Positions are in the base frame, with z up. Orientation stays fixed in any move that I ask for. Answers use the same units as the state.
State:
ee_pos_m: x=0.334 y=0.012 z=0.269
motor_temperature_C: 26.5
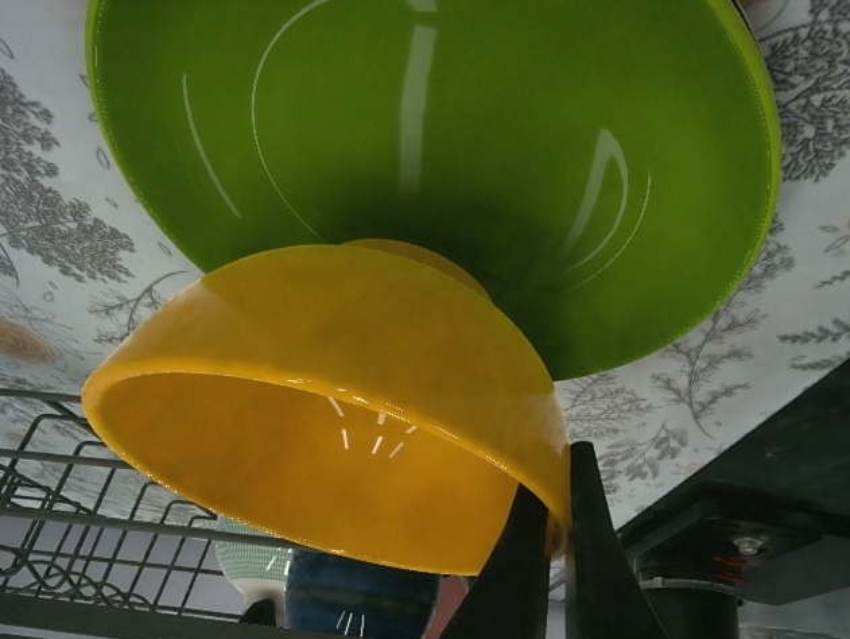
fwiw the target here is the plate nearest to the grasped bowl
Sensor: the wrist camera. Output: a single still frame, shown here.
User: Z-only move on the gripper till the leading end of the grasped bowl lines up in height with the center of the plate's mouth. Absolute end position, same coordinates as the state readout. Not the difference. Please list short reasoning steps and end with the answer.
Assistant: Now at x=0.334 y=0.012 z=0.269
Move by x=0.000 y=0.000 z=-0.002
x: 0.334 + 0.000 = 0.334
y: 0.012 + 0.000 = 0.012
z: 0.269 - 0.002 = 0.267
Final answer: x=0.334 y=0.012 z=0.267
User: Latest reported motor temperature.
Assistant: 26.5 C
